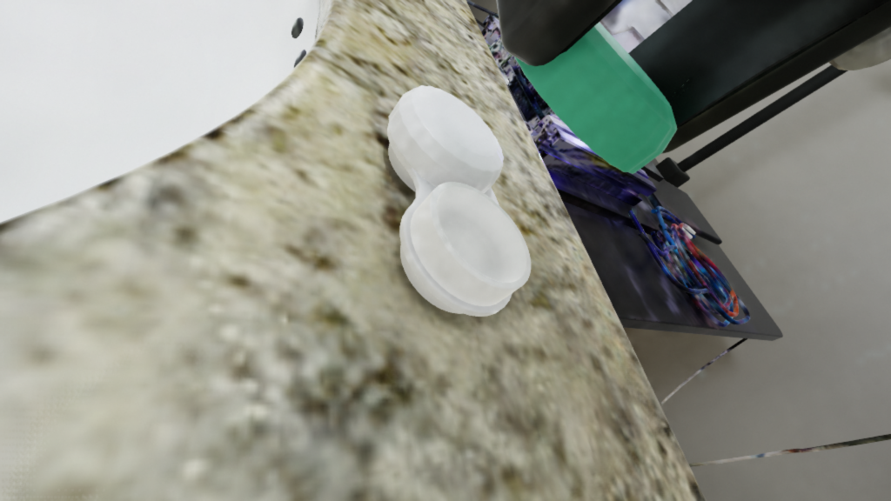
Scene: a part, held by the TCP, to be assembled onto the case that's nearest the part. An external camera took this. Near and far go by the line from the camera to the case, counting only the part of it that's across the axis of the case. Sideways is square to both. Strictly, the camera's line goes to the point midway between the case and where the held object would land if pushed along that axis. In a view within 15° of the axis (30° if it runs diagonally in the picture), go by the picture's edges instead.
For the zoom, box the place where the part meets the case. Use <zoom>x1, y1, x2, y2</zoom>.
<zoom>370, 0, 820, 450</zoom>
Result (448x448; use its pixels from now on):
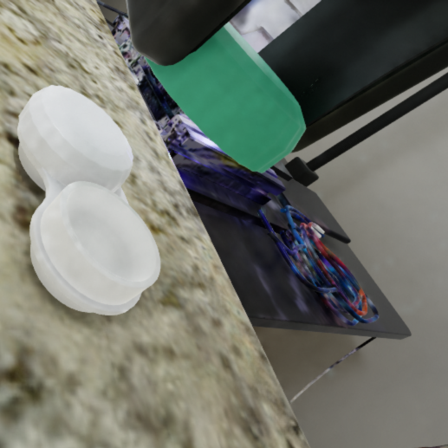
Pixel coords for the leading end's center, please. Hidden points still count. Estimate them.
[204, 103]
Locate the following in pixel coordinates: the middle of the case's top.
[113, 230]
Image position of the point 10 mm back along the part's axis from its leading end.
[253, 57]
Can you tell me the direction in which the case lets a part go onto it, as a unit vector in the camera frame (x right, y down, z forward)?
[-0.58, 0.55, 0.60]
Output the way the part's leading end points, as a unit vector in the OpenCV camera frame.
[-0.60, 0.54, 0.59]
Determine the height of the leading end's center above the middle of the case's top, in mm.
28.0 mm
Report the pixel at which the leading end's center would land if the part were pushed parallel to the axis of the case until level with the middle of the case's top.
[105, 201]
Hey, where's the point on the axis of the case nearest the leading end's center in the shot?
[222, 133]
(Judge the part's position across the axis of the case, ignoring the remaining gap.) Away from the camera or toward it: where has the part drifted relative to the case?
Away from it
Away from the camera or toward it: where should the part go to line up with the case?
Toward it
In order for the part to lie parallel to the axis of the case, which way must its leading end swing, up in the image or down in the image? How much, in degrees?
Down, 1 degree
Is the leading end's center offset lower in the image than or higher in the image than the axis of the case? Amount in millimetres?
Higher, 5.8 mm
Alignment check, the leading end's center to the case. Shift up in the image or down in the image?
Down
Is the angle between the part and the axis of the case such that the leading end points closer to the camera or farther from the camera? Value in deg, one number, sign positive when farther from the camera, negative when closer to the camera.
0
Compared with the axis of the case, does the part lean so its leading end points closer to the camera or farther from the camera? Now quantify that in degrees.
0 degrees
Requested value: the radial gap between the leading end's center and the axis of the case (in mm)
8.3 mm
